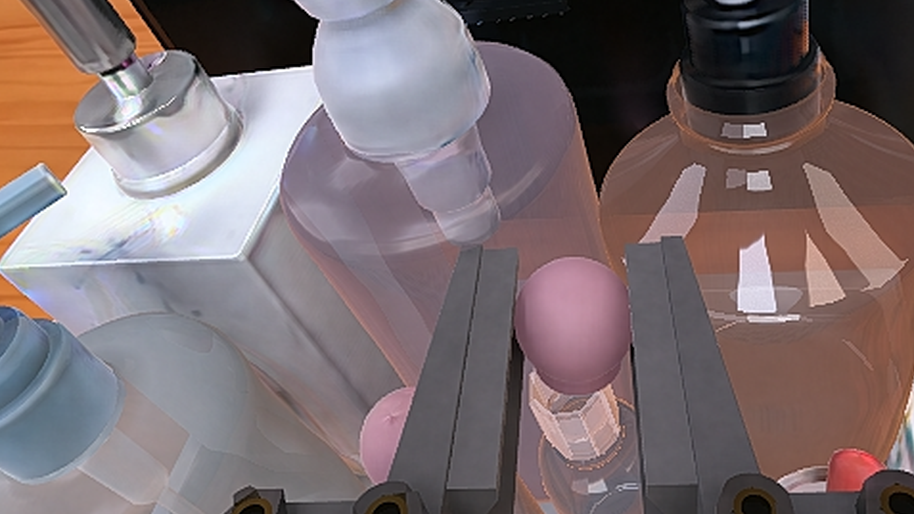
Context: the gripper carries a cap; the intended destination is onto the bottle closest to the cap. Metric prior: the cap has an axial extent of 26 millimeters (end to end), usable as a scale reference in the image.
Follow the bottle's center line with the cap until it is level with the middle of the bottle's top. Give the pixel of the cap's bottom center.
(585, 378)
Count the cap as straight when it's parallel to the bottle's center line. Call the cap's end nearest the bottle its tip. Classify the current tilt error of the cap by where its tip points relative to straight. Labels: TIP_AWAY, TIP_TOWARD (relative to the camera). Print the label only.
TIP_TOWARD
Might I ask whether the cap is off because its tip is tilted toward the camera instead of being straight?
Yes
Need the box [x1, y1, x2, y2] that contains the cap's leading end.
[533, 323, 621, 396]
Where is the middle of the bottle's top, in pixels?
(565, 381)
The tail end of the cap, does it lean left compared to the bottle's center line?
No
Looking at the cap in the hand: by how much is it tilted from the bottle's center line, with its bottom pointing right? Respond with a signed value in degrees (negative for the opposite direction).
-11.2
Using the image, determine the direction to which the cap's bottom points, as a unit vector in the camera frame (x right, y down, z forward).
[0.07, 0.81, 0.58]
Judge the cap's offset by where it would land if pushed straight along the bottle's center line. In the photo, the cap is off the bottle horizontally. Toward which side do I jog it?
The left side
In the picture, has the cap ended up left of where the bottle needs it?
No
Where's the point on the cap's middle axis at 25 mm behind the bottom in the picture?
(571, 278)
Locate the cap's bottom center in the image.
(577, 358)
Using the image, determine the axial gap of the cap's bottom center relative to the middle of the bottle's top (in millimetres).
8.6 mm
